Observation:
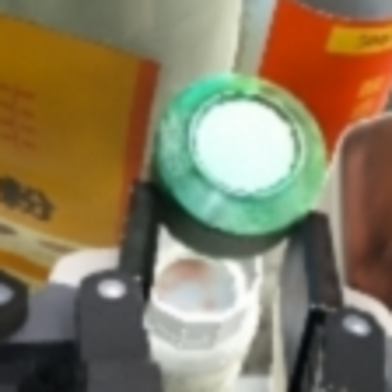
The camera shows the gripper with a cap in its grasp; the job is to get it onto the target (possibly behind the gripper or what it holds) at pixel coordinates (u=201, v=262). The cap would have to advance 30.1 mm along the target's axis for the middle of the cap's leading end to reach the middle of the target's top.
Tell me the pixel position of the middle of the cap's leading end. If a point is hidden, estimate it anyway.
(226, 183)

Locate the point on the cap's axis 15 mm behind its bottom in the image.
(239, 156)

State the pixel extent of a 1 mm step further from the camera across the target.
3.5

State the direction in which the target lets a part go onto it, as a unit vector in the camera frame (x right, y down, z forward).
[-0.17, 0.66, 0.73]

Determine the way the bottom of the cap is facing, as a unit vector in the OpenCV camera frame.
[-0.25, 0.57, 0.78]

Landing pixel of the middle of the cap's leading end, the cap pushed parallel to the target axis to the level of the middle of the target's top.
(212, 241)

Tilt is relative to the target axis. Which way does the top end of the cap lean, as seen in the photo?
Right

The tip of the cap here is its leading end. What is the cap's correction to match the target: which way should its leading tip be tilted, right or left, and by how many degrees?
Right, 6 degrees

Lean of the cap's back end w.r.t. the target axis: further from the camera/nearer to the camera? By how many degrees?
Nearer, 5°

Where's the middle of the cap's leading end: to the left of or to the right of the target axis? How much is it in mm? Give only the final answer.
Right, 1.5 mm

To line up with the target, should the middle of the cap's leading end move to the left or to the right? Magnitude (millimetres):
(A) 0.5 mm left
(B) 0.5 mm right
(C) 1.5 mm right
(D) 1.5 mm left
D

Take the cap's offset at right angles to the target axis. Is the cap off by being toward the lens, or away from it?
Away from the lens, 6.7 mm.

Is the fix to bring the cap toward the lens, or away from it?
Toward the lens, 6.7 mm.
